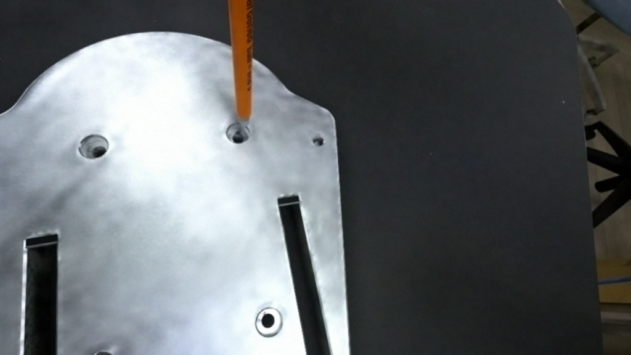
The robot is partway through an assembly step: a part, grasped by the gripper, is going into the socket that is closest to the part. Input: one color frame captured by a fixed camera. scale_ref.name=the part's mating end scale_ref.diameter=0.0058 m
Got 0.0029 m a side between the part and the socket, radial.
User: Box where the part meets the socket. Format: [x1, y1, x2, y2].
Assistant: [180, 80, 280, 180]
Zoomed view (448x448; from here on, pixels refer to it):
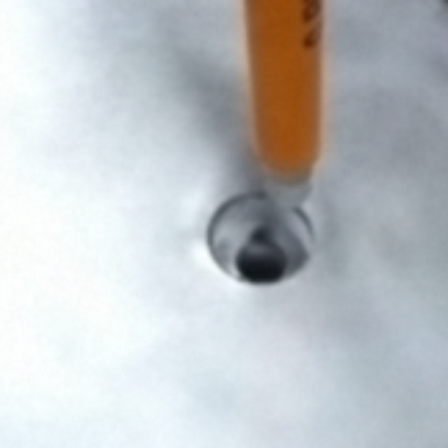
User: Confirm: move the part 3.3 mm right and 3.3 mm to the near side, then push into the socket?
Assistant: No. That move goes the wrong way. Move the part 3.3 mm left and 3.3 mm to the near side. Then slide it straight in.
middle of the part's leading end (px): (289, 194)
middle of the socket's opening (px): (261, 238)
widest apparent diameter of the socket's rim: 98 px
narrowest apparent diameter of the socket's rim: 84 px
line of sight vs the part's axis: 29.8°
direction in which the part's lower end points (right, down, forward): [-0.19, 0.35, 0.92]
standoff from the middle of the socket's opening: 5.4 mm
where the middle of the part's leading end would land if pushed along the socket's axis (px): (288, 215)
